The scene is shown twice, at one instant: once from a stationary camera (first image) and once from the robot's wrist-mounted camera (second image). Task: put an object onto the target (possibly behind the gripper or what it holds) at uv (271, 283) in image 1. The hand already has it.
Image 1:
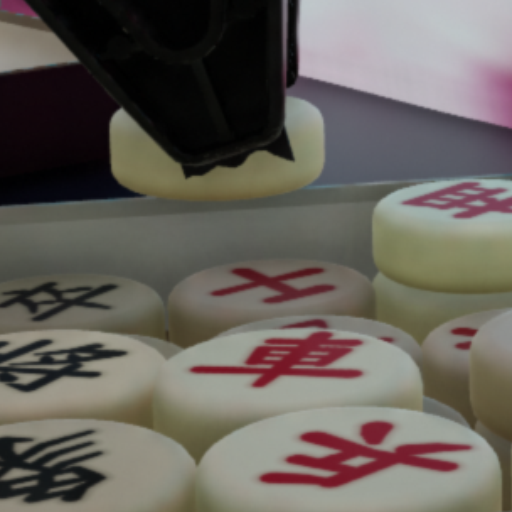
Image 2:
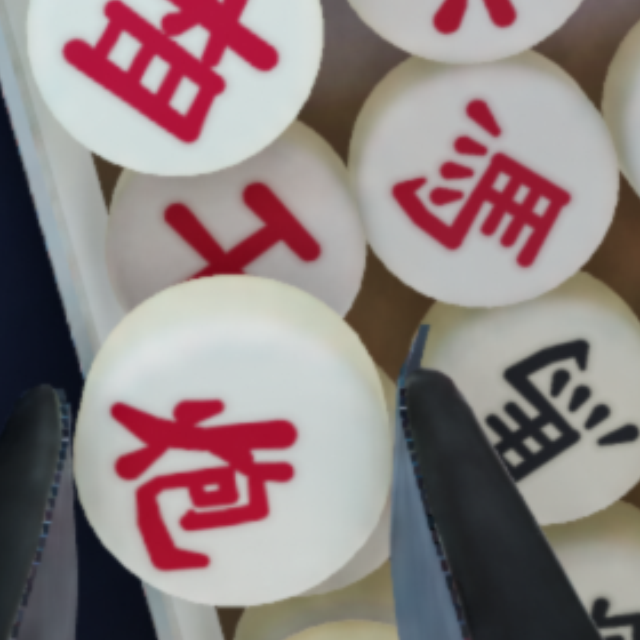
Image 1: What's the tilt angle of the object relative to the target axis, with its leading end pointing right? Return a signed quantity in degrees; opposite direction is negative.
-1
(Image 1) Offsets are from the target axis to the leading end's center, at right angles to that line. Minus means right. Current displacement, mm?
6.1 mm
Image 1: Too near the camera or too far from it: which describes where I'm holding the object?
Too far from it.
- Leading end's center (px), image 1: (218,179)
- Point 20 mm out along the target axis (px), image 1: (265,129)
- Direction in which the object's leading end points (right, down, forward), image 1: [0.00, 0.97, 0.25]
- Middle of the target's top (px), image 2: (235,260)
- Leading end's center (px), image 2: (233,404)
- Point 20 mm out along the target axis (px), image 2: (235,386)
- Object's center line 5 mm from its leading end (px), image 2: (233,441)
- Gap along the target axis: 13.6 mm
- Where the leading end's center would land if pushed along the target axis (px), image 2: (233,317)
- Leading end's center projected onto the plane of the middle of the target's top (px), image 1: (223,283)
